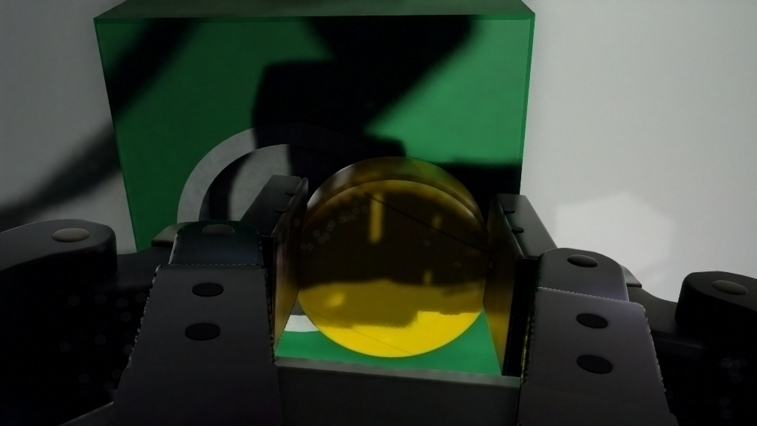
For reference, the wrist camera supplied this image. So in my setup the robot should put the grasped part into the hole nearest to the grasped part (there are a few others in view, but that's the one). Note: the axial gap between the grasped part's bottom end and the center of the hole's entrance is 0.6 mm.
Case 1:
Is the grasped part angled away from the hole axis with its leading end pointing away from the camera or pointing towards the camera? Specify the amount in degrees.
1 degree towards
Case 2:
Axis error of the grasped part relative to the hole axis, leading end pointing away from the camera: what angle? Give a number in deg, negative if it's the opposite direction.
-1
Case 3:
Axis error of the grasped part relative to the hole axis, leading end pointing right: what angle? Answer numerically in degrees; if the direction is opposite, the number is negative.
0
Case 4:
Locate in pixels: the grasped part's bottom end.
(391, 242)
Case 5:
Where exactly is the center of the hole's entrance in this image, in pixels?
(295, 235)
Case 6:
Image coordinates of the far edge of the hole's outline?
(291, 315)
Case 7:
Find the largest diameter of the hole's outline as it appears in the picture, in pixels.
195
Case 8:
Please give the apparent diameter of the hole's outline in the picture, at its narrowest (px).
169
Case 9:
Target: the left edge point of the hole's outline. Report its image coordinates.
(198, 226)
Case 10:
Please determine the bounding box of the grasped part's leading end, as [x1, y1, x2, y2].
[299, 156, 485, 318]
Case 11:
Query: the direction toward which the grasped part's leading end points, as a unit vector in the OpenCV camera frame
[0.01, -0.46, 0.89]
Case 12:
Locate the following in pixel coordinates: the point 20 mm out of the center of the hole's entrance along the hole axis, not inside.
(284, 285)
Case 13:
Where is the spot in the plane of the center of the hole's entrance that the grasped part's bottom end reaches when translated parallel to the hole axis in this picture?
(391, 240)
